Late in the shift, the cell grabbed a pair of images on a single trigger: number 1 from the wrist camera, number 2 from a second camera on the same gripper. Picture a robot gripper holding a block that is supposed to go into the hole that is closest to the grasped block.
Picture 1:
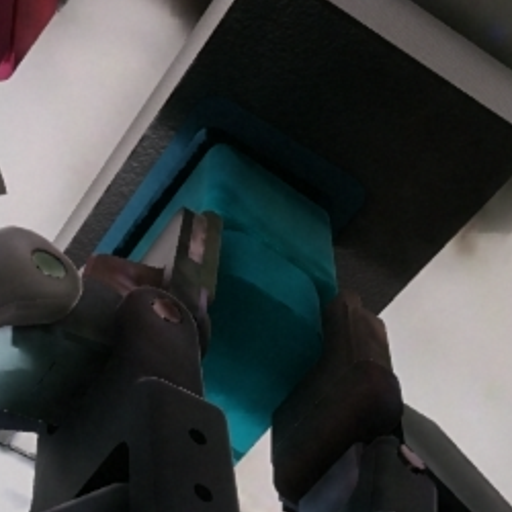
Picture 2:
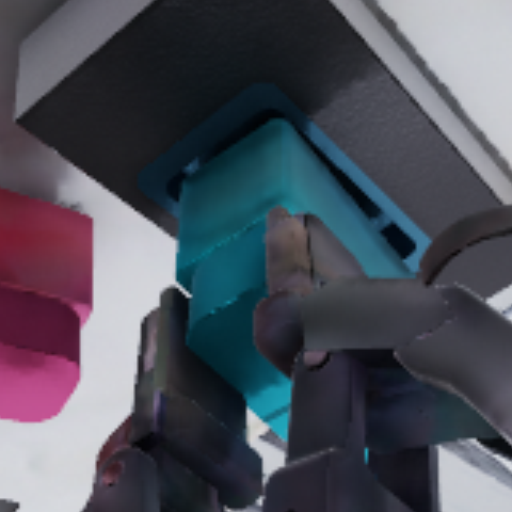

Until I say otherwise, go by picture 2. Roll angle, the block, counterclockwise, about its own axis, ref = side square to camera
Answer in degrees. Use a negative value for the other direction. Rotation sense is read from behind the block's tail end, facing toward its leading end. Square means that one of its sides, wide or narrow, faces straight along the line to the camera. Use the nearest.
32
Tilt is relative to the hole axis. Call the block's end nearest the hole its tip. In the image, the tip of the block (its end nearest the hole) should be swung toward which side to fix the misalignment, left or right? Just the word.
left
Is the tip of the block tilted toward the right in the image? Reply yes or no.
yes
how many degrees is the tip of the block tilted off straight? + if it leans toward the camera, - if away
-9°
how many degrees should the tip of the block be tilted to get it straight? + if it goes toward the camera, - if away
+9°
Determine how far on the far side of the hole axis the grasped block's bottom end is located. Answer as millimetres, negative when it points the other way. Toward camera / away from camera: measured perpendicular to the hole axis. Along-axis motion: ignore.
-0.6
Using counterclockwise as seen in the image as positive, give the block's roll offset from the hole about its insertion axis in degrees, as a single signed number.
-3
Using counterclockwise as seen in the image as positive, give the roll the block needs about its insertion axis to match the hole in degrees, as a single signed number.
3
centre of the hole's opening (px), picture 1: (195, 264)
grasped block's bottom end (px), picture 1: (195, 282)
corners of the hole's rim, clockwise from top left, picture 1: (206, 119), (342, 204), (186, 386), (64, 318)
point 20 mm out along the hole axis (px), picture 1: (184, 315)
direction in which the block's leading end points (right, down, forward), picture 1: [0.03, -0.43, 0.90]
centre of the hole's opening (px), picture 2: (298, 220)
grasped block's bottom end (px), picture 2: (304, 235)
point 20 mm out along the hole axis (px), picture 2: (311, 273)
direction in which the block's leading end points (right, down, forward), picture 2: [-0.04, -0.63, 0.78]
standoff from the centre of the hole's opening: 7.0 mm
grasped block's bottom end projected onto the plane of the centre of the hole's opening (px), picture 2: (300, 218)
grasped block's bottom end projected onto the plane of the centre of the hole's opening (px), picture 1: (199, 265)
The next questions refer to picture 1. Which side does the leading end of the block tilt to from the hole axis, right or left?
left
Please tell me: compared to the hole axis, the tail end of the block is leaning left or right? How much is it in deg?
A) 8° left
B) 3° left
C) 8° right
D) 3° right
D
